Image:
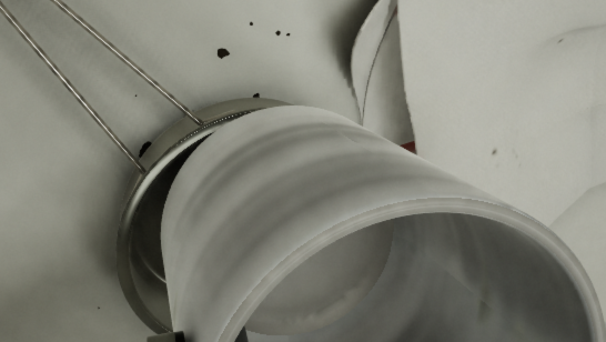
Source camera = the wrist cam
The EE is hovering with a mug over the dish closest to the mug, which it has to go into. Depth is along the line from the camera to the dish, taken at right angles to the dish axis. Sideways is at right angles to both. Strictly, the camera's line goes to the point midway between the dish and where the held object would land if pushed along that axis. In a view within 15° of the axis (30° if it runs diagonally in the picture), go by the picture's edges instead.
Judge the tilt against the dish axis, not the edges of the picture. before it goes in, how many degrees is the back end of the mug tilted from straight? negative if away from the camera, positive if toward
+12°
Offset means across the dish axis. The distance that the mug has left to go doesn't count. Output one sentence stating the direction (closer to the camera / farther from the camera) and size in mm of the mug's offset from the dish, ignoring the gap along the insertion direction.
The mug is 7.0 mm closer to the camera.
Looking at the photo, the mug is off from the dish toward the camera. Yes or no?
Yes
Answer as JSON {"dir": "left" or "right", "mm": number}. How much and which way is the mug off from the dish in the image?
{"dir": "right", "mm": 9.9}
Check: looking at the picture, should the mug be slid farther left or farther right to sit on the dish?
Farther left
